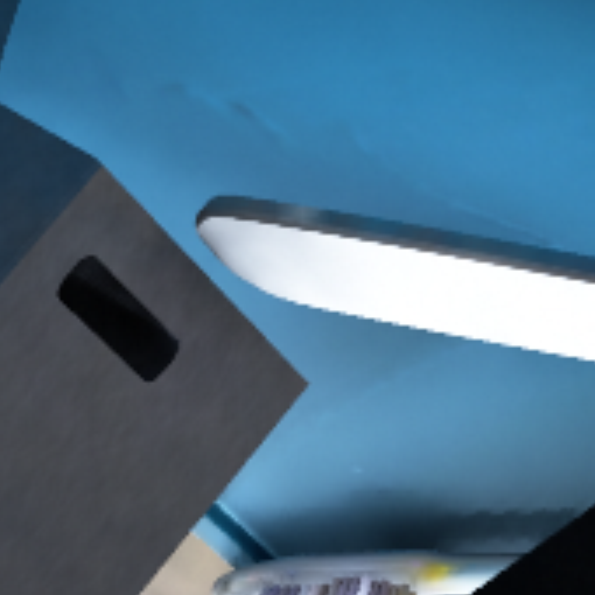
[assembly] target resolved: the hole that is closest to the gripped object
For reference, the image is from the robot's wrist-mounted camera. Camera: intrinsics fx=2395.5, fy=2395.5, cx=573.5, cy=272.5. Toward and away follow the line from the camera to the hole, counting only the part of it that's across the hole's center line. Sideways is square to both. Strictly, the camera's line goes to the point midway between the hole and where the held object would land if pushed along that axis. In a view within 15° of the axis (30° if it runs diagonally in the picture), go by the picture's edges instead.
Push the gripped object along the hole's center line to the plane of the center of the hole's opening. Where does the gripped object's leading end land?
(181, 222)
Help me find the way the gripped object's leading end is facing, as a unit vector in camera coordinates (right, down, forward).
[-0.79, -0.14, 0.59]
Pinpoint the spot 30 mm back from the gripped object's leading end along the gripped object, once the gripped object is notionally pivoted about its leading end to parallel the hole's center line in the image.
(499, 406)
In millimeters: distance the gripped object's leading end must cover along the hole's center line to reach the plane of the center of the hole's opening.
3.5 mm
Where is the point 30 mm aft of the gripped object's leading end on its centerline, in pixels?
(543, 300)
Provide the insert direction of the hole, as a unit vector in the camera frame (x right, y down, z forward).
[-0.70, -0.36, 0.62]
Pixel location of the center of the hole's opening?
(120, 320)
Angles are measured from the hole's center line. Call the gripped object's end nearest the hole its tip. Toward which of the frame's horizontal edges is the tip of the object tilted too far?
Toward the bottom edge
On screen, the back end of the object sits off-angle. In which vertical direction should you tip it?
Down
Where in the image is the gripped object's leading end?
(211, 239)
